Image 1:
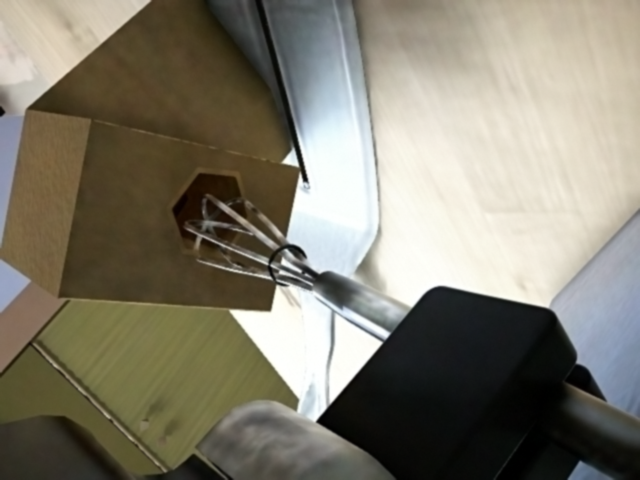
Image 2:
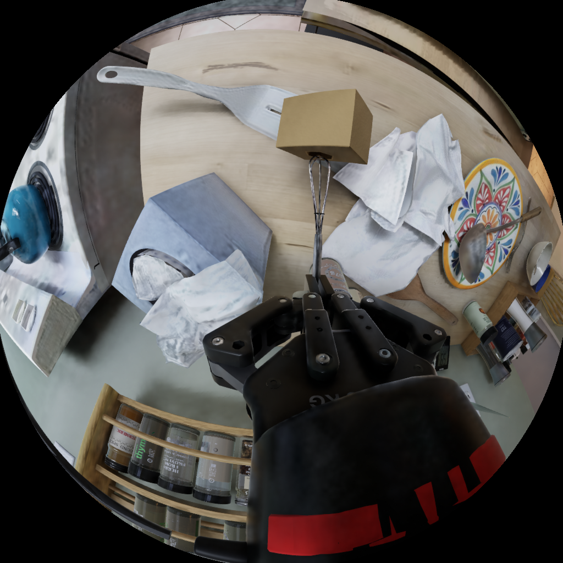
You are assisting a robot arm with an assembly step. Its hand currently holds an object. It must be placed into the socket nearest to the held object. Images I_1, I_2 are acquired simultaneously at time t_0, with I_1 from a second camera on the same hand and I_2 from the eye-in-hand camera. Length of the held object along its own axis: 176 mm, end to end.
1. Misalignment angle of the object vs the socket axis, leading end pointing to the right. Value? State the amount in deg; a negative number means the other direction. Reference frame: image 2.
-8

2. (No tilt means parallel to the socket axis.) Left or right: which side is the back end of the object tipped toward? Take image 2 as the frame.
Right

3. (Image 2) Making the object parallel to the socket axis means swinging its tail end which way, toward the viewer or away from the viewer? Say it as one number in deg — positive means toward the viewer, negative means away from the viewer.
-7

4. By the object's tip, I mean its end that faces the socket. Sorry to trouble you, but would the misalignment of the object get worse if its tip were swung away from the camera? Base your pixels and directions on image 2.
Yes

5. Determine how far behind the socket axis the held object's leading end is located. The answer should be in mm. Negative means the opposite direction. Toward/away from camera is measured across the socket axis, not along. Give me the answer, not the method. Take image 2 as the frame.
-2.8

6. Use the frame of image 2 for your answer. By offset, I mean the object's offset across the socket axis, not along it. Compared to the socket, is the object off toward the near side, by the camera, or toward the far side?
Toward the near side, 2.8 mm.

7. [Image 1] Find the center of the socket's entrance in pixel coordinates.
[211, 213]

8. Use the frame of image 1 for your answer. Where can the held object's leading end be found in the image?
[206, 222]

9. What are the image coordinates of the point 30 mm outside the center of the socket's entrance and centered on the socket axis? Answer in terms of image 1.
[279, 234]

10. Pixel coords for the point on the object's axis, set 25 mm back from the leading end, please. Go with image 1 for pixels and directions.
[243, 242]

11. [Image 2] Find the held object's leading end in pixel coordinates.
[319, 155]

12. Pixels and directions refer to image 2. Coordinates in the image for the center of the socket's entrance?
[319, 155]

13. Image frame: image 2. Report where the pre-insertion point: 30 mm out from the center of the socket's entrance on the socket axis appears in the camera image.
[314, 190]

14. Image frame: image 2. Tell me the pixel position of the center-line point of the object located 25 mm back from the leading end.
[319, 184]

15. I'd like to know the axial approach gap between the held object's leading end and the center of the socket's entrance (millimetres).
0.6

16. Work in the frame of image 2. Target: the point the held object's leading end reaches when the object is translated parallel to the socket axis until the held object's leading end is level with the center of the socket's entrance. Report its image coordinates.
[319, 154]

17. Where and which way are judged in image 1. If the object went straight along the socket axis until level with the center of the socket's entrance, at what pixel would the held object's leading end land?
[205, 222]

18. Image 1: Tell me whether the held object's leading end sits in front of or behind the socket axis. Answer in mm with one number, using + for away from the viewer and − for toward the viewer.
-1.1
